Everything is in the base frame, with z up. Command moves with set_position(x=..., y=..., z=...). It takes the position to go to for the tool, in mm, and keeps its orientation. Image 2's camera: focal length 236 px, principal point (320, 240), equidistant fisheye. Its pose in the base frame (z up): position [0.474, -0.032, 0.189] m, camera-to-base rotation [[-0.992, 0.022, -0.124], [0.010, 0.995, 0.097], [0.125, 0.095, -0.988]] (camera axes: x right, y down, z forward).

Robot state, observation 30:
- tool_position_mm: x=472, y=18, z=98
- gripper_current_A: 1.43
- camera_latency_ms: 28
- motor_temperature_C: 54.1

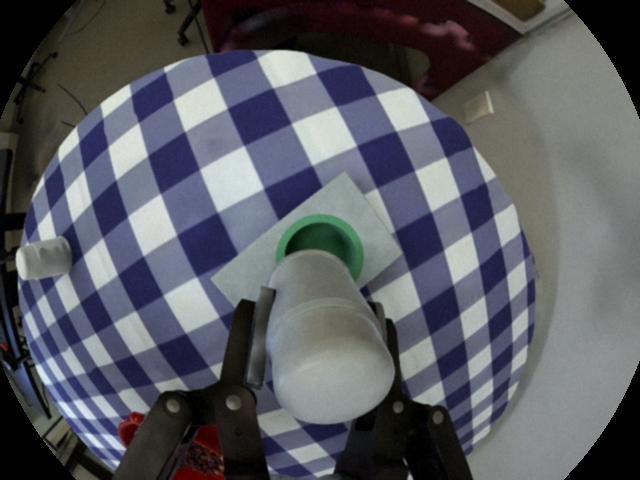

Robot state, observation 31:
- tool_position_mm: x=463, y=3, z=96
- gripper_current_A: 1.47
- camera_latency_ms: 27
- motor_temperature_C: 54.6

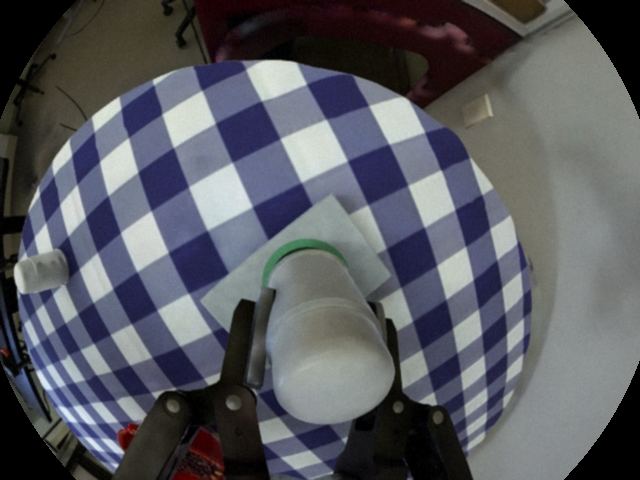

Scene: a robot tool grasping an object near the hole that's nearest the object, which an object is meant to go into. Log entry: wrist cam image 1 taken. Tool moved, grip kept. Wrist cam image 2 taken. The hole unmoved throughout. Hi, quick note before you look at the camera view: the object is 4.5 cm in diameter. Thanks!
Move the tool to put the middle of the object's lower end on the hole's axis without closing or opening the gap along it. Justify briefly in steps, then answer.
Now at x=463, y=3, z=96
Move by x=0, y=3, z=0
x: 463 + 0 = 463
y: 3 + 3 = 6
z: 96 + 0 = 96
Answer: set_position(x=463, y=6, z=96)

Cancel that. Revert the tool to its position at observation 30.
set_position(x=472, y=18, z=98)
